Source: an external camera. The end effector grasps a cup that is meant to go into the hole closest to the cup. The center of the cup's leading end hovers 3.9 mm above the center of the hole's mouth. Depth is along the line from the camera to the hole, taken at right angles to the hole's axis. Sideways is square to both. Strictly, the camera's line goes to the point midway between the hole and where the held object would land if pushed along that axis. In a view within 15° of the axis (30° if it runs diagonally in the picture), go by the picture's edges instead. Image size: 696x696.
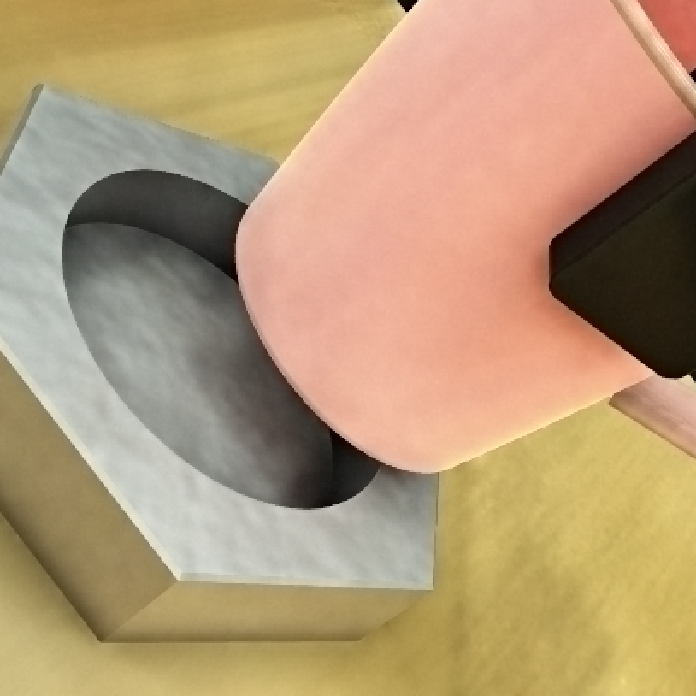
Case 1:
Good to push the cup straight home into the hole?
Not yet. Tilt the cup's tail end 2 degrees toward the top of the picture and 3 degrees to the near side, pivoting on its leading end. Move the cup 11 mm toward the top of the picture and 16 mm to the near side. Then guide it straight in.
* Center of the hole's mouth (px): (236, 331)
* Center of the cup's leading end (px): (353, 335)
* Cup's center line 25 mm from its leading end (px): (480, 236)
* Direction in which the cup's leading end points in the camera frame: [-0.70, 0.53, 0.48]
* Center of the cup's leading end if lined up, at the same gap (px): (254, 315)
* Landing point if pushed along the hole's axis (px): (335, 350)
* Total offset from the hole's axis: 19 mm
